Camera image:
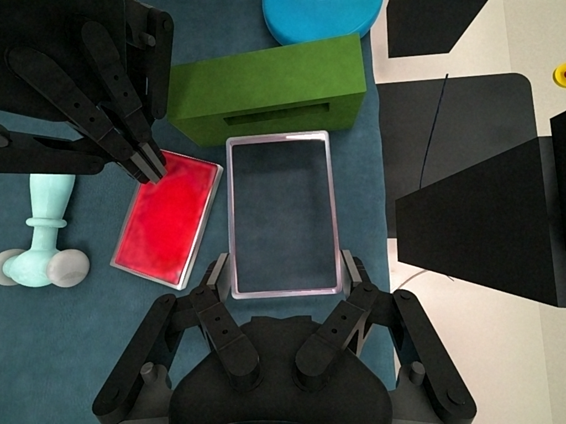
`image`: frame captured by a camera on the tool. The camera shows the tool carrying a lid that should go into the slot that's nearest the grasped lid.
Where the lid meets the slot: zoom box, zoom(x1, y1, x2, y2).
zoom(140, 50, 400, 310)
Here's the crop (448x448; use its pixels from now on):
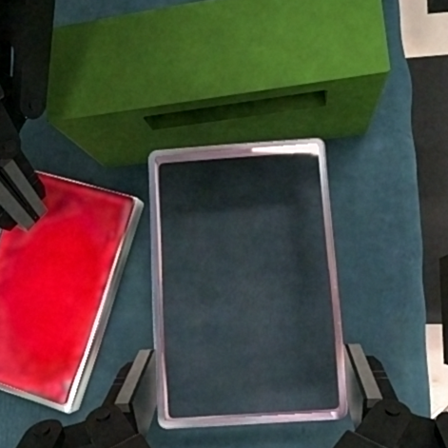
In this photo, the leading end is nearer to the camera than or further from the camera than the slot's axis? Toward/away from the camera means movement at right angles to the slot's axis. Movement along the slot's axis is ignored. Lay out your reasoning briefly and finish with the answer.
Leading end at x=236, y=148, slot at x=234, y=111
Gap along the axis ≈ 13.2 mm
Pushed straight in, it lands at x=233, y=122
Its miss has a component of 11.2 px further from the camera
Scale that way ≈ 1.12 px/mm
Offset = 11.2 / 1.12 = 10.0 mm
Answer: Further
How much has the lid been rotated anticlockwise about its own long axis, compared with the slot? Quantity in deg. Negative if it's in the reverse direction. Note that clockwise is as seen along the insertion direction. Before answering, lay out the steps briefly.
Across its leading end, its midline runs from x=153, y=155 to x=320, y=141
Matched to the slot, that would run from x=155, y=157 to x=320, y=138
So it's rolled about 4° clockwise
Answer: -4
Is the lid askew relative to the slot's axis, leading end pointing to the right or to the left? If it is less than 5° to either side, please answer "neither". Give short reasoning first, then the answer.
Leading end at x=236, y=148
50 mm back along its center line: x=242, y=251
If it were straight, that would be at x=244, y=251
The difference has a component of 1.9 px to the left
At about 2.16 px/mm, that's 1.9 / 2.16 = 0.9 mm
Its rear end leans asin(0.9 / 50) = 1° that way, so its leading end points to the right
Answer: neither
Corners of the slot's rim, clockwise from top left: x=142, y=116, x=328, y=89, x=326, y=105, x=152, y=130
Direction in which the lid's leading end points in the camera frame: [-0.06, -0.99, 0.11]
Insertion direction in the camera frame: [-0.08, -0.99, 0.12]
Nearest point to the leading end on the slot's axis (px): x=237, y=138
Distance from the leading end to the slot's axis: 10.0 mm
